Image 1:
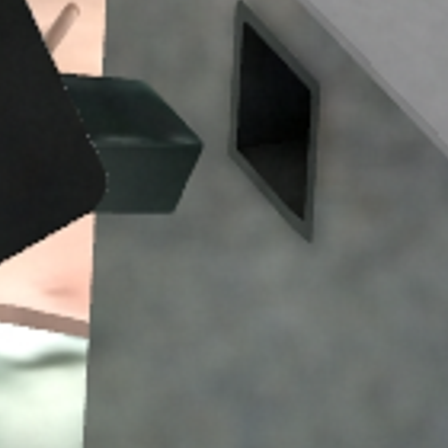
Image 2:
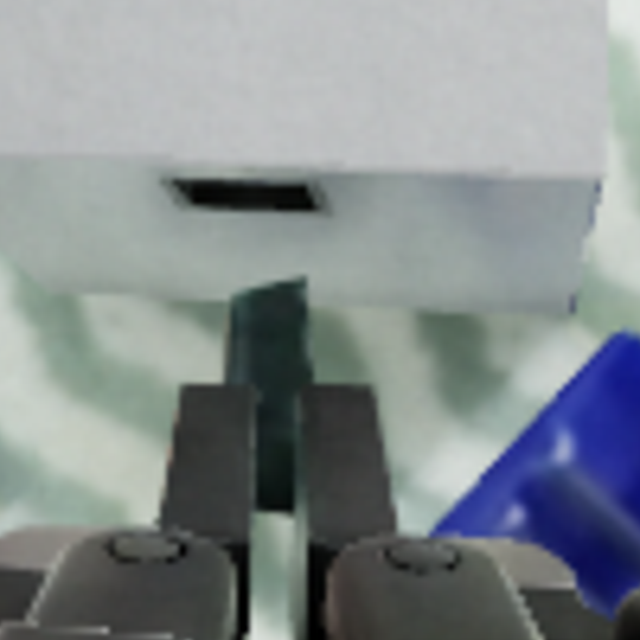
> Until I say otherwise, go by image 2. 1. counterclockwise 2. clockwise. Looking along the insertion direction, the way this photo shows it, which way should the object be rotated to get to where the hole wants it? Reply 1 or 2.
1

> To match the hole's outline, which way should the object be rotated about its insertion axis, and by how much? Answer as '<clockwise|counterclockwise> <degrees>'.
counterclockwise 14.8

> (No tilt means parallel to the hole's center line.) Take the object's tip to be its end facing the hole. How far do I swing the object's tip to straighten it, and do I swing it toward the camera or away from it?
13.9°, toward the camera

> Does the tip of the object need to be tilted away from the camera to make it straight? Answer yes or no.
no

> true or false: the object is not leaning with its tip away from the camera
false

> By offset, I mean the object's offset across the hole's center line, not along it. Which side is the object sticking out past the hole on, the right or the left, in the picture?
right

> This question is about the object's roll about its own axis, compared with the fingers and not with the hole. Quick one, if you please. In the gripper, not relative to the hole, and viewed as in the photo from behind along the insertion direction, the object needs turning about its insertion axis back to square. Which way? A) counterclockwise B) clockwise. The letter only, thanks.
A
